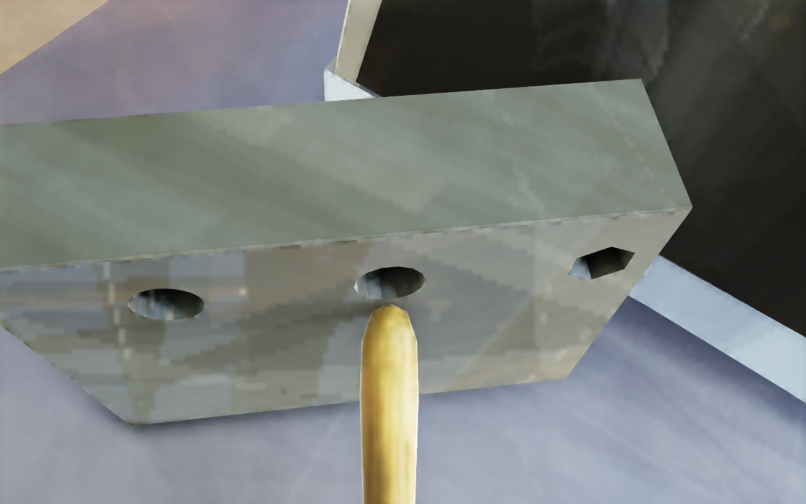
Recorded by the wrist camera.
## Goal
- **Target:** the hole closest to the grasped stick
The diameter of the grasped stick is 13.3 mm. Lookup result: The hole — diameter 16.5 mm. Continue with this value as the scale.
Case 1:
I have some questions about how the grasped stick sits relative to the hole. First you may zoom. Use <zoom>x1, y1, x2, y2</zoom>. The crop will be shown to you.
<zoom>230, 200, 510, 480</zoom>
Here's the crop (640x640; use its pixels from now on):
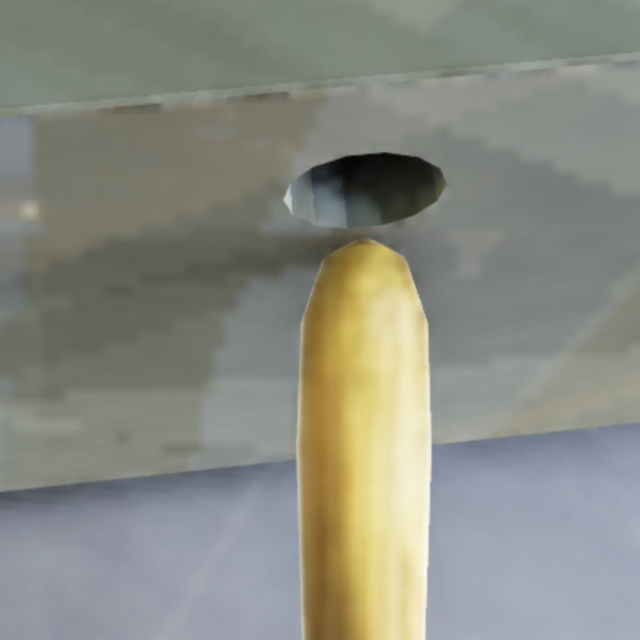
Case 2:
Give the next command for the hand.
Tilt the grasped stick's tail end 6 deg to the right, pivoting on its leading end. Move the grasped stick 10.1 mm nearer to the camera. Then slide it straight in.
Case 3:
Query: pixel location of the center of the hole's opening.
[365, 192]
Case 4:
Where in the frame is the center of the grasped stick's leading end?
[364, 245]
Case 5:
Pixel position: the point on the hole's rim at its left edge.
[283, 202]
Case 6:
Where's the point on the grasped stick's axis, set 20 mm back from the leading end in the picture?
[364, 427]
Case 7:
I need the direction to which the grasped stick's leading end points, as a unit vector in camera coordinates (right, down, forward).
[-0.01, -0.86, 0.50]
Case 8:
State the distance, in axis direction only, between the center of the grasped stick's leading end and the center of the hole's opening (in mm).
1.2 mm
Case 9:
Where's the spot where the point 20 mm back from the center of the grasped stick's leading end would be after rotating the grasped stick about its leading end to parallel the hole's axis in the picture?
[386, 426]
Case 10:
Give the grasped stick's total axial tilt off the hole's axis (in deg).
6 deg
